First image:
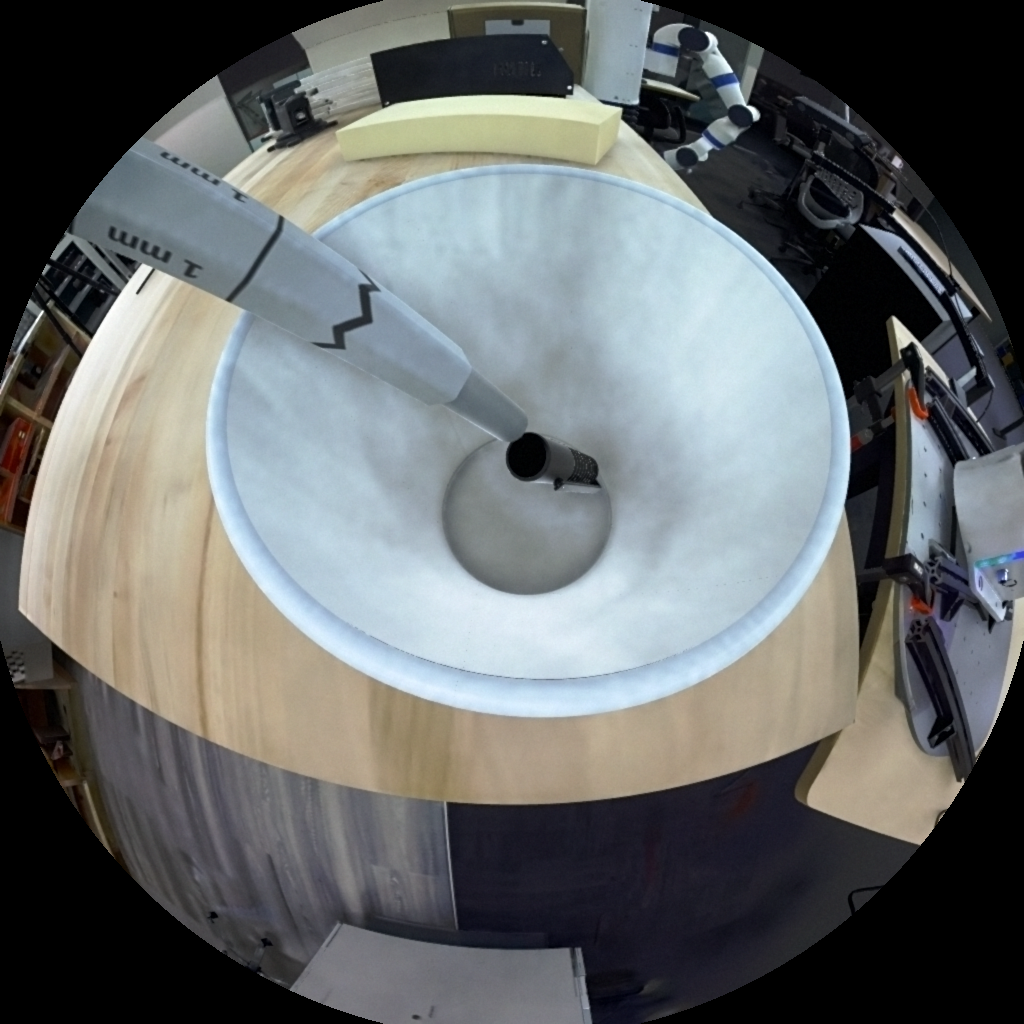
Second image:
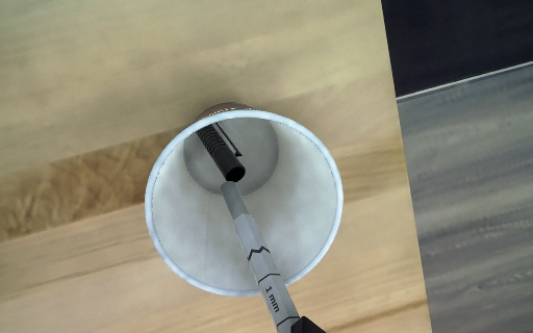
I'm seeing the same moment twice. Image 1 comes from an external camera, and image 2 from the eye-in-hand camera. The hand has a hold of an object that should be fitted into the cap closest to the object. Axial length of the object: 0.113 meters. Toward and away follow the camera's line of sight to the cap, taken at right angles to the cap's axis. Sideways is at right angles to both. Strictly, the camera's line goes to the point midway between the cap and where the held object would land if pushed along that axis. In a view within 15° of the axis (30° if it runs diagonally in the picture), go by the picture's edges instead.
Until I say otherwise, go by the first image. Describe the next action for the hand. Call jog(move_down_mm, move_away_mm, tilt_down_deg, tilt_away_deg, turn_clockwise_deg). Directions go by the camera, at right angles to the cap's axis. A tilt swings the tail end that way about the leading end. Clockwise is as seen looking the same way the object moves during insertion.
jog(6.3, -3.8, 9, 0, 0)
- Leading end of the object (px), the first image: (510, 424)
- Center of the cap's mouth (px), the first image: (526, 456)
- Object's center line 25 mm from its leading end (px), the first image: (449, 380)
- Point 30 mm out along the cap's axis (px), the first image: (449, 439)
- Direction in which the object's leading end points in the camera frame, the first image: [0.43, 0.11, 0.90]
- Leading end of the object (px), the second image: (228, 187)
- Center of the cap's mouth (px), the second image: (235, 174)
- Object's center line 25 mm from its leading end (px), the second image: (242, 219)
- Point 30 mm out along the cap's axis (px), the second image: (261, 211)
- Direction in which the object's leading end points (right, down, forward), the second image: [-0.34, -0.61, 0.72]
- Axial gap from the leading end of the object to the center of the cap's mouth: 5.5 mm
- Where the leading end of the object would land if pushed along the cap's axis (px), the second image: (223, 180)
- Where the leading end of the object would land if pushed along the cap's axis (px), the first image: (521, 428)
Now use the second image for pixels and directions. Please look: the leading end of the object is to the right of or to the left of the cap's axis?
Left
